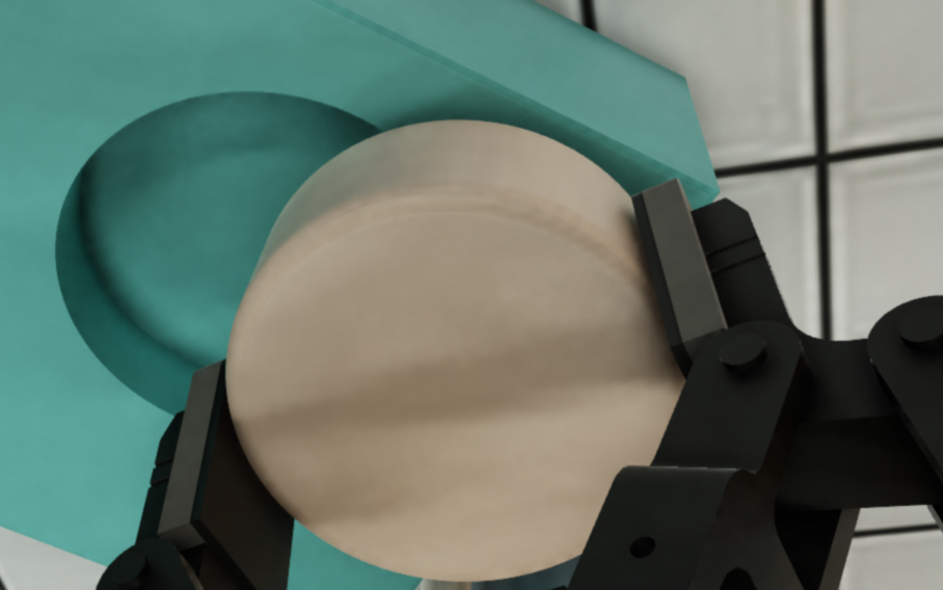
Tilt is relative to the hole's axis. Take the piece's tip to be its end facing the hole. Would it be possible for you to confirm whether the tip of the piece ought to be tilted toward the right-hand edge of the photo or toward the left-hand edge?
It ought to be tilted toward the left-hand edge.
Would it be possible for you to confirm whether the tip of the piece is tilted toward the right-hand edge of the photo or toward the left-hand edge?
It is tilted toward the right-hand edge.
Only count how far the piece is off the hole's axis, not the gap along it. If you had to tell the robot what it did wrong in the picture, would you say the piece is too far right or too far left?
I'd say it's too far right.
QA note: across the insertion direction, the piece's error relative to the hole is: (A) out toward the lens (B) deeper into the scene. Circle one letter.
A
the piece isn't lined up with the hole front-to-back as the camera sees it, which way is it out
forward, toward the camera
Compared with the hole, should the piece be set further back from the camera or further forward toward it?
Further back
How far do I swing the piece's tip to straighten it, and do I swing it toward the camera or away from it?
7.2°, toward the camera
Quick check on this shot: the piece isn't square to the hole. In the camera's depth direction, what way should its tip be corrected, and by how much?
Toward the camera, 7.2°
